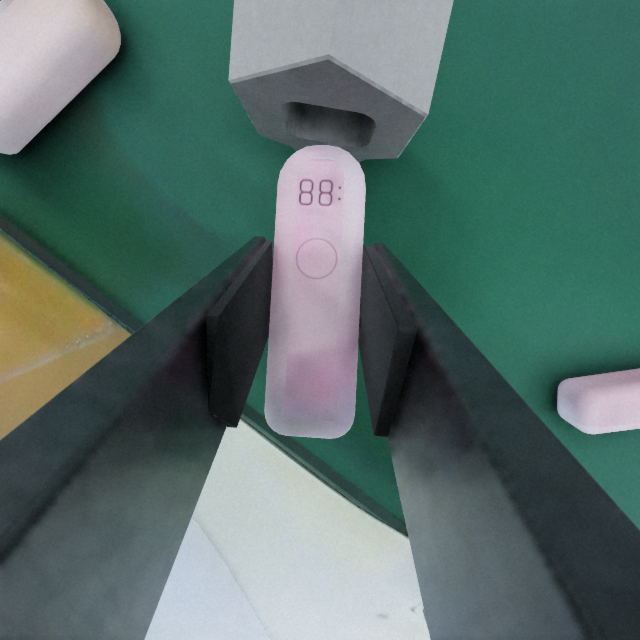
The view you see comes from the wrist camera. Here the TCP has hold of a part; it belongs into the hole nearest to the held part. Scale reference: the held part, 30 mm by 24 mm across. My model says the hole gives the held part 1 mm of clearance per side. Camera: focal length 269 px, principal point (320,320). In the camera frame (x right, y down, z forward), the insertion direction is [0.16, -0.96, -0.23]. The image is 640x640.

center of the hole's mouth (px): (328,127)
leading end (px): (323,159)
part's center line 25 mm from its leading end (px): (320,227)
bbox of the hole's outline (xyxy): [280, 102, 375, 147]
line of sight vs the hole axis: 68°
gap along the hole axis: 10.2 mm
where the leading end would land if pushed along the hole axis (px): (328,127)
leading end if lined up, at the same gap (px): (323,159)
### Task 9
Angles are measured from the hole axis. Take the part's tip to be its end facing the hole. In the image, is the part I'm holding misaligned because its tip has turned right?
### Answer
No
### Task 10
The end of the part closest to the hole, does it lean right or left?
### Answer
It leans left.
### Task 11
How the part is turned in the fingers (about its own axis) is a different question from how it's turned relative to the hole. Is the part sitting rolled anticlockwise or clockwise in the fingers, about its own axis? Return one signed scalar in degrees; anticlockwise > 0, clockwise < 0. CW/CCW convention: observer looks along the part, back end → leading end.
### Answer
+2
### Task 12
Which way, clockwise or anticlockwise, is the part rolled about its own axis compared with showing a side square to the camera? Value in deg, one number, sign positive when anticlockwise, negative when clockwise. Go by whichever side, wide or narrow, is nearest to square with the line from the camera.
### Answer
+3
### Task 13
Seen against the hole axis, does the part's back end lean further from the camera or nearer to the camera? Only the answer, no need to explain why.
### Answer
nearer
